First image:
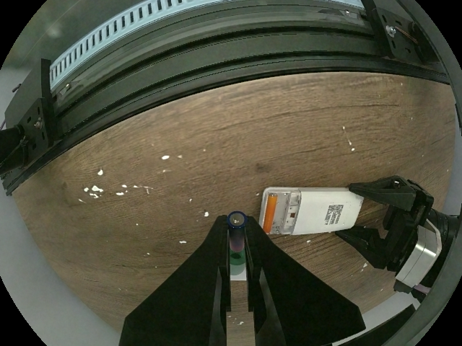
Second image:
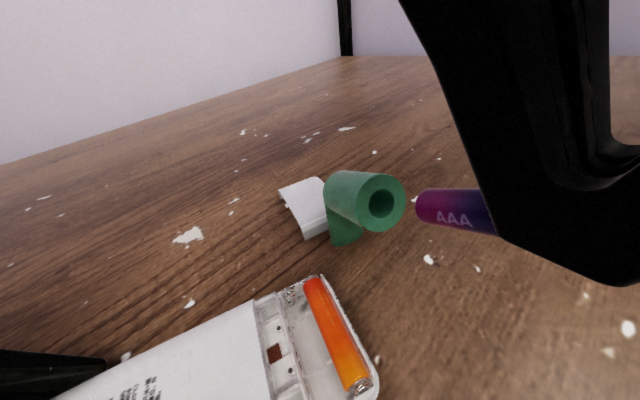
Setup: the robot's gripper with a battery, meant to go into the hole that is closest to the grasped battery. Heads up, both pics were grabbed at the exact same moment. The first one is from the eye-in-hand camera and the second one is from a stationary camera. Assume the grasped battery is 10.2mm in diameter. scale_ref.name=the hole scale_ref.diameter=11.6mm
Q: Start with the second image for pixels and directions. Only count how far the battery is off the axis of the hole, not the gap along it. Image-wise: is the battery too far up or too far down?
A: Too far up
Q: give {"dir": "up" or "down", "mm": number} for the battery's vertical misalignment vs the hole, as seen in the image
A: {"dir": "up", "mm": 3.4}
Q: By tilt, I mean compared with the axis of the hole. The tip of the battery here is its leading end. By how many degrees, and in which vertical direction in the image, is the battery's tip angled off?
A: 7° down
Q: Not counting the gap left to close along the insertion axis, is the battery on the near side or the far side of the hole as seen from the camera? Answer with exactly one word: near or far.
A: near
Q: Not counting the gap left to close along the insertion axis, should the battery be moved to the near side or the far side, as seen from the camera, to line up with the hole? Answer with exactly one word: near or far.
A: far
